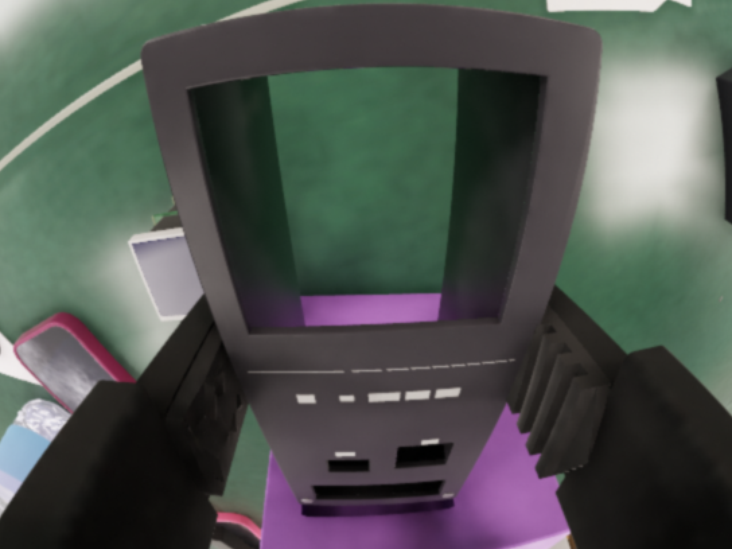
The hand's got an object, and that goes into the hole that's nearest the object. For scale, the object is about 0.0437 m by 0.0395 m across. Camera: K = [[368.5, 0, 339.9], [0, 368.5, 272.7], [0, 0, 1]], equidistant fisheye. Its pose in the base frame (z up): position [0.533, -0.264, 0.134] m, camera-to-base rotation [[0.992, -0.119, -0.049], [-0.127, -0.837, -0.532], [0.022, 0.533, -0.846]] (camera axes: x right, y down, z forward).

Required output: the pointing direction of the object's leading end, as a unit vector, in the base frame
[-0.06, -1.00, -0.07]
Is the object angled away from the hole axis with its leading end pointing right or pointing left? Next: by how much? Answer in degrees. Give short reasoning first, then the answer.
Leading end at (375, 433)
50 mm back along its center line: (375, 298)
If it were straight, that would be at (388, 286)
The difference has a component of 12.2 px left
At about 5.36 px/mm, that's 12.2 / 5.36 = 2.3 mm
Its tail end leans asin(2.3 / 50) = 3° that way, so its leading end points right
Answer: right, 3°
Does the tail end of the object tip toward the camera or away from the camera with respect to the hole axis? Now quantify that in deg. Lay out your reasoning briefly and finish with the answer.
If it were straight, the object would be seen about 33° from end-on
It's seen about 29° from end-on
Its tail end leans 33 - 29 = 4° toward the camera, so its leading end points away from the camera
Answer: toward, 4°
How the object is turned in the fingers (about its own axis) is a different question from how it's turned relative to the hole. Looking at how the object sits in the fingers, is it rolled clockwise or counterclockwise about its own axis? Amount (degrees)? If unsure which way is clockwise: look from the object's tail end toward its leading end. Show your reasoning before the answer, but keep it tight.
Across its leading end, its midline runs from (305, 434) to (444, 428)
Square in the fingers, that would run from (305, 435) to (444, 427)
So it's rolled about 1° clockwise
Answer: clockwise, 1°
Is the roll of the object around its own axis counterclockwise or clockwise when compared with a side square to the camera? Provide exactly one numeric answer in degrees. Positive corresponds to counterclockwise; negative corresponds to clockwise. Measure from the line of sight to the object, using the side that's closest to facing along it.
3
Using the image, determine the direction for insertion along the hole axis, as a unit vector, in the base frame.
[-0.12, -0.99, 0.00]
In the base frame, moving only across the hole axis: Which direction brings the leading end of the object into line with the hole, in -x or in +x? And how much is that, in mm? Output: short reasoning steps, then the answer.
Move right ≈ 0.1 mm, along [0.98, -0.12, 0.17]
Move away from the camera ≈ -0.5 mm, along [0.17, -0.02, -0.98]
x: 0.1 × 0.98 + -0.5 × 0.17 = 0.0 mm
Answer: 0.0 mm
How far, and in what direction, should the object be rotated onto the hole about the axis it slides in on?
2 degrees counterclockwise
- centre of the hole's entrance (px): (373, 445)
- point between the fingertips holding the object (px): (374, 295)
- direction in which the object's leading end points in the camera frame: [0.07, 0.80, 0.59]
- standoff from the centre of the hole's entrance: 6.1 mm
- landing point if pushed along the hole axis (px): (373, 444)
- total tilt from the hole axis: 5°
